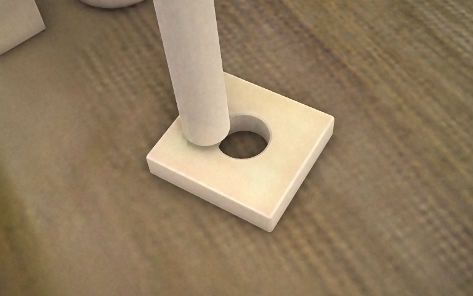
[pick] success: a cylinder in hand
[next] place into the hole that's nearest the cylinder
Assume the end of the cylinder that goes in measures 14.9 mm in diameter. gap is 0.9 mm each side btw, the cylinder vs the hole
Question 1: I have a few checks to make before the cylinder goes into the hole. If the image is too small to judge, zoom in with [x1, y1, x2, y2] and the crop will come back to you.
[110, 30, 320, 240]
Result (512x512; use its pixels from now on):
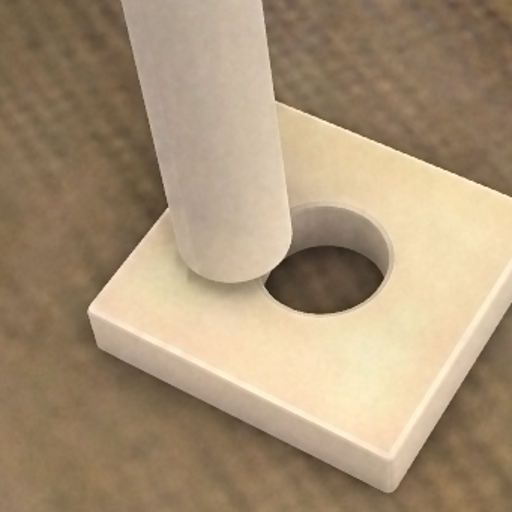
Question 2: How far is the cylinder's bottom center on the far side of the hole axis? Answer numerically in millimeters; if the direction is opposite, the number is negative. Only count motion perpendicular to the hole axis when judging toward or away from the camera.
1.4
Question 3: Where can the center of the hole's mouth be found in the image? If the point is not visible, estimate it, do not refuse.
(322, 257)
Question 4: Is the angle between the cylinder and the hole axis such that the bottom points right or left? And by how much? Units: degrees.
Right, 0.3°
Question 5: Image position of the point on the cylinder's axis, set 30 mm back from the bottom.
(209, 72)
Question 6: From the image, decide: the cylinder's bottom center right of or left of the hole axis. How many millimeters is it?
Left, 11.0 mm
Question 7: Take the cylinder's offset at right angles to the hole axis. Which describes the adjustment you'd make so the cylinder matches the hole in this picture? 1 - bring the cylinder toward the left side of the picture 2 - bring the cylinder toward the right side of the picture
2
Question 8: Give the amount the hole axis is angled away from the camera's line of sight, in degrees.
36.4°
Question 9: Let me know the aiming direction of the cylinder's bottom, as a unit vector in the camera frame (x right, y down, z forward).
[0.06, 0.59, 0.80]
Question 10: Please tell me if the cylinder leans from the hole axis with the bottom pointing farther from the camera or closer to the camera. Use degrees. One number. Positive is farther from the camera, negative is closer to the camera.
-1.4
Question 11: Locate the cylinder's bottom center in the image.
(234, 237)
